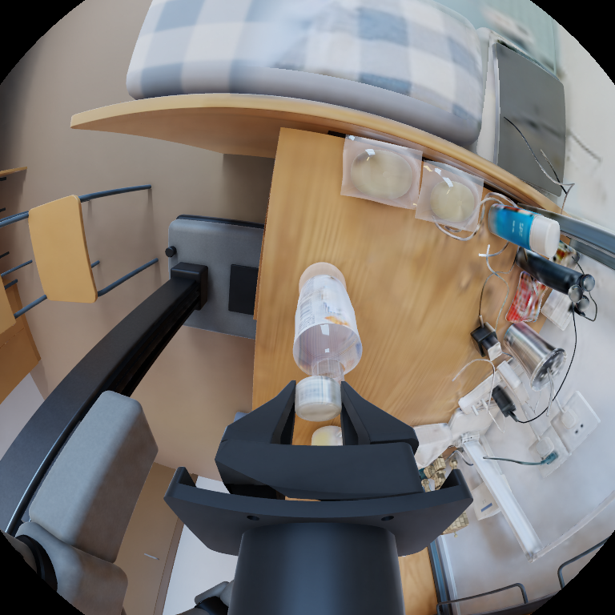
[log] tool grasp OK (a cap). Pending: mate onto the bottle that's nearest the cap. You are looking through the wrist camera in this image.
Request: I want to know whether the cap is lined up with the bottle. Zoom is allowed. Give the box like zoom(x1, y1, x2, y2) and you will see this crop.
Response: zoom(270, 320, 380, 430)
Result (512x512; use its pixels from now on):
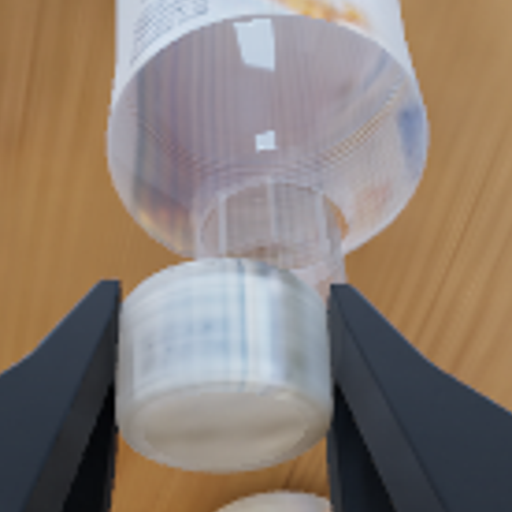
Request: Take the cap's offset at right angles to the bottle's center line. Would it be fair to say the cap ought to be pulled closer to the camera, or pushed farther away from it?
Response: pushed
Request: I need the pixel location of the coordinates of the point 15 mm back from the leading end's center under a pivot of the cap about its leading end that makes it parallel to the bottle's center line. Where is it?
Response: [223, 389]
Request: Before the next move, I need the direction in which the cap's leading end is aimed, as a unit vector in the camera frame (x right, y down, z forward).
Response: [0.00, -0.63, 0.77]
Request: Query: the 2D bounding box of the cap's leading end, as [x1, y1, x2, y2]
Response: [125, 254, 317, 360]
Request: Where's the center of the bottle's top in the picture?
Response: [271, 293]
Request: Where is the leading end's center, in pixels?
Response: [221, 310]
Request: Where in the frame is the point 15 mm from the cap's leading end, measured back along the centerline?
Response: [224, 403]
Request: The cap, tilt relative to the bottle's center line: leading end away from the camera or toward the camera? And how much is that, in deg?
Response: toward, 12°
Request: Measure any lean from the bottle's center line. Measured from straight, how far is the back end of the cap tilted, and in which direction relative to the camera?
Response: 12°, away from the camera
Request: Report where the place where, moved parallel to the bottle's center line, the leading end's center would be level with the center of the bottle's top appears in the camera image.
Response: [220, 235]
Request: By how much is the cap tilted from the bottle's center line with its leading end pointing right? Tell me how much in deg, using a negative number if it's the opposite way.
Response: 0
